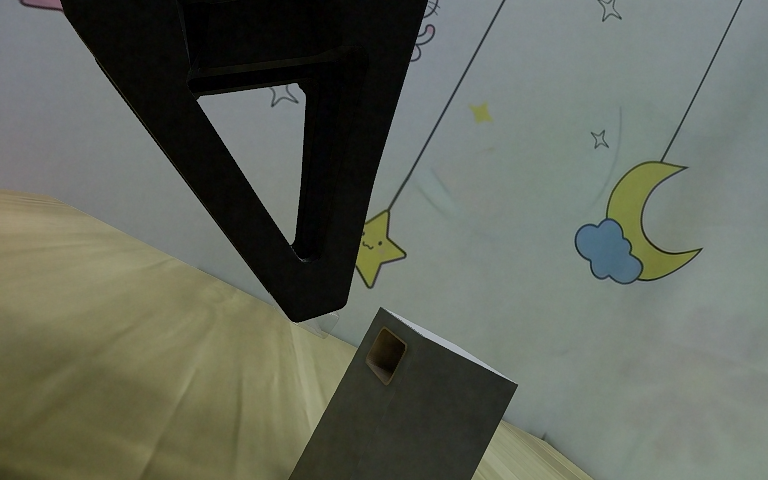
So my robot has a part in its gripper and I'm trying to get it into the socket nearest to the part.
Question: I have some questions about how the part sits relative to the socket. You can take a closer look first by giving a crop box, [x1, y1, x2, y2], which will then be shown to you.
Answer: [270, 270, 430, 430]
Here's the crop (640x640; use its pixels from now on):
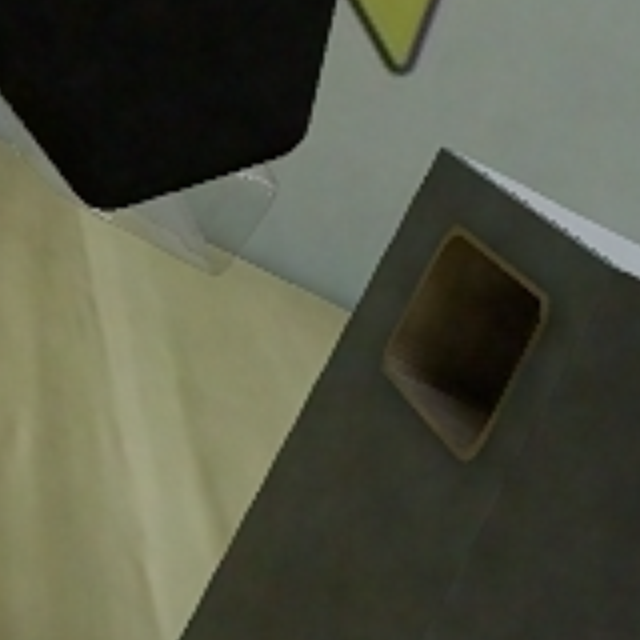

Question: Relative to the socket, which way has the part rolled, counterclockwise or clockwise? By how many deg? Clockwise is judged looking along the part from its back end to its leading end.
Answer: 8° clockwise

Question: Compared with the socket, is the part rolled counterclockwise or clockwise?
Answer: clockwise

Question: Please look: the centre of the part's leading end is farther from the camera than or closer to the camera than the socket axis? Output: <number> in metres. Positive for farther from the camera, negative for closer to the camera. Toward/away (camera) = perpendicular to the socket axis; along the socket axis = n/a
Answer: -0.0004

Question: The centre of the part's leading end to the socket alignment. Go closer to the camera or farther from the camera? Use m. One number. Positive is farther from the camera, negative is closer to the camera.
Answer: 0.0004

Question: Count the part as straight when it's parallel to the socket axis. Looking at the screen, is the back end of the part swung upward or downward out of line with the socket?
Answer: upward

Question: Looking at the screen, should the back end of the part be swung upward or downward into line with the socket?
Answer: downward

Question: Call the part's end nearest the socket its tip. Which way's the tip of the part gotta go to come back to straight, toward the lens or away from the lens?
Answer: Toward

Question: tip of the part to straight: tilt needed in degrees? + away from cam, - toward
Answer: -7°
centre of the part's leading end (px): [222, 186]
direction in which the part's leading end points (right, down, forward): [0.75, 0.51, 0.42]
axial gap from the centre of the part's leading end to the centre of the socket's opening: 0.0210 m
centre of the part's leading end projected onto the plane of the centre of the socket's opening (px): [474, 309]
